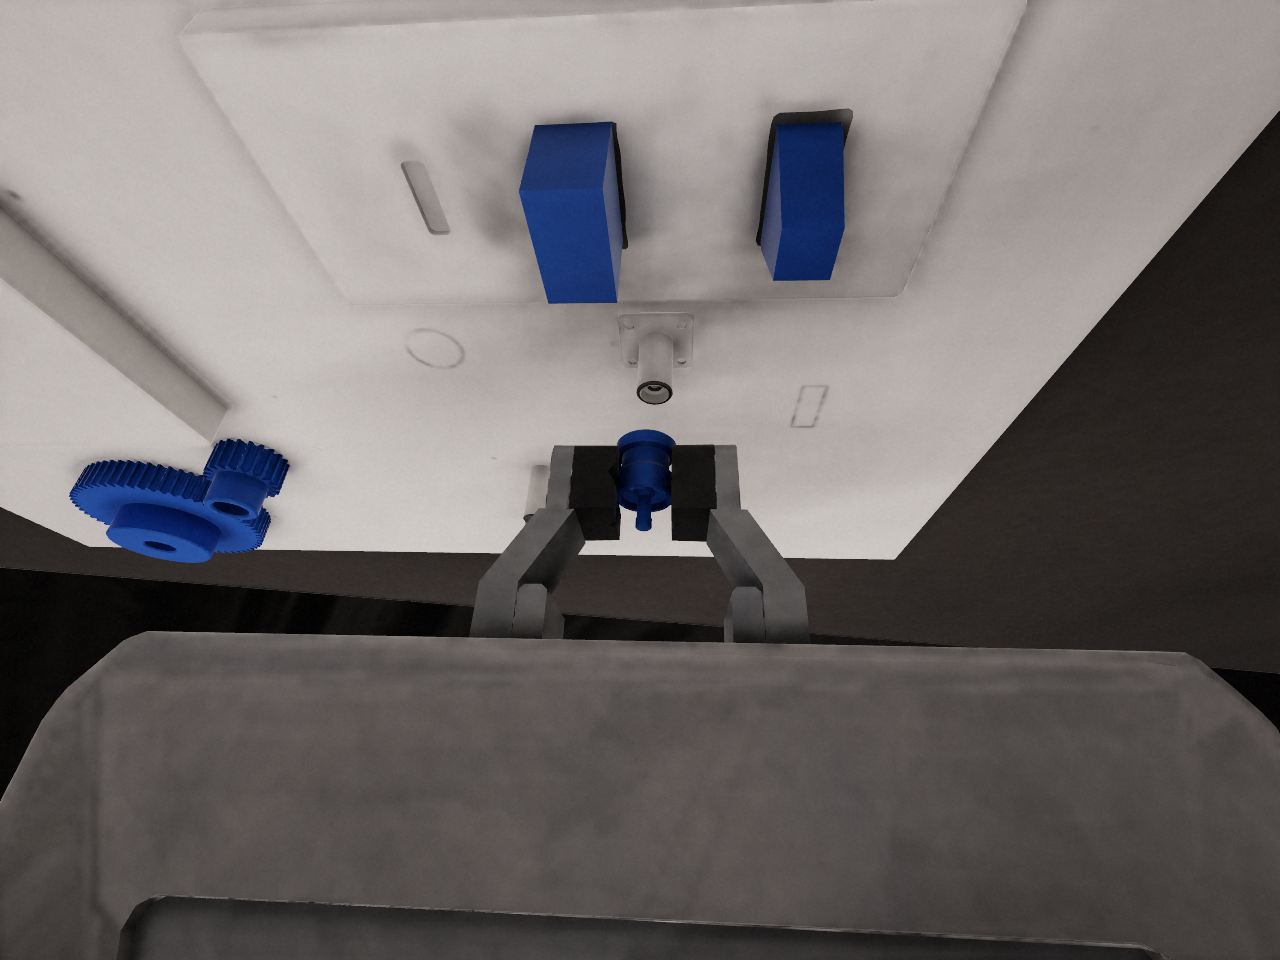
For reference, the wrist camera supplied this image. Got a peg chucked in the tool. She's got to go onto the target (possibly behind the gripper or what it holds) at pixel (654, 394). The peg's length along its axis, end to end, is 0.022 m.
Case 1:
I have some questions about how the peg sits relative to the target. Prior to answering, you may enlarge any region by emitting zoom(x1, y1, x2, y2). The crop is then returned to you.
zoom(580, 350, 800, 570)
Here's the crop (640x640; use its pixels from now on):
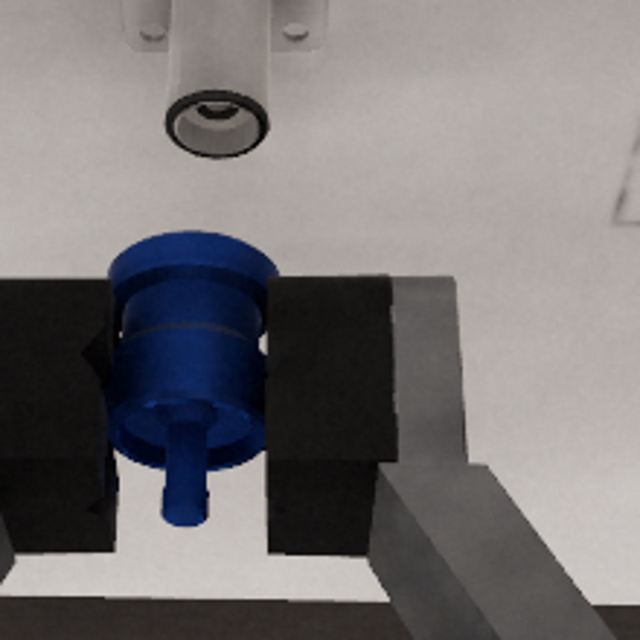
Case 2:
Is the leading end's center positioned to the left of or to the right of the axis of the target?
left
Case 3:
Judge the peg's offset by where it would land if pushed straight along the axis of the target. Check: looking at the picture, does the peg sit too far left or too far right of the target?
Too far left
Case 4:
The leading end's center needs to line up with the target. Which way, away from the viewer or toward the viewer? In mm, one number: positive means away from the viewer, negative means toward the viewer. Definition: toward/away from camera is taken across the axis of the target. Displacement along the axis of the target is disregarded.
-11.7
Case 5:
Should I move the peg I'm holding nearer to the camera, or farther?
I should move it nearer.
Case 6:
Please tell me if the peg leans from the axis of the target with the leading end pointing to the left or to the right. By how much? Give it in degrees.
0°
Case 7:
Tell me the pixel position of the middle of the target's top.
[217, 129]
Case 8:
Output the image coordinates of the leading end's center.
[193, 277]
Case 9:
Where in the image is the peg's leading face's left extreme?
[106, 274]
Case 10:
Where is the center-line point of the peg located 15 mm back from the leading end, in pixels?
[188, 436]
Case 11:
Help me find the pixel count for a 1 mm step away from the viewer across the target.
7.8
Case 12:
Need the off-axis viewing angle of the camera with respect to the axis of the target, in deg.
52°
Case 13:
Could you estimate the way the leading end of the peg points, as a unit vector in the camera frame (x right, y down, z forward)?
[0.03, -0.87, 0.50]
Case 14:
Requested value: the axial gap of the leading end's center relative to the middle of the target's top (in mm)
6.5 mm
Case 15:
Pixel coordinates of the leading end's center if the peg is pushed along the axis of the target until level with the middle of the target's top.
[196, 213]
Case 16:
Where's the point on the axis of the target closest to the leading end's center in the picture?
[214, 196]
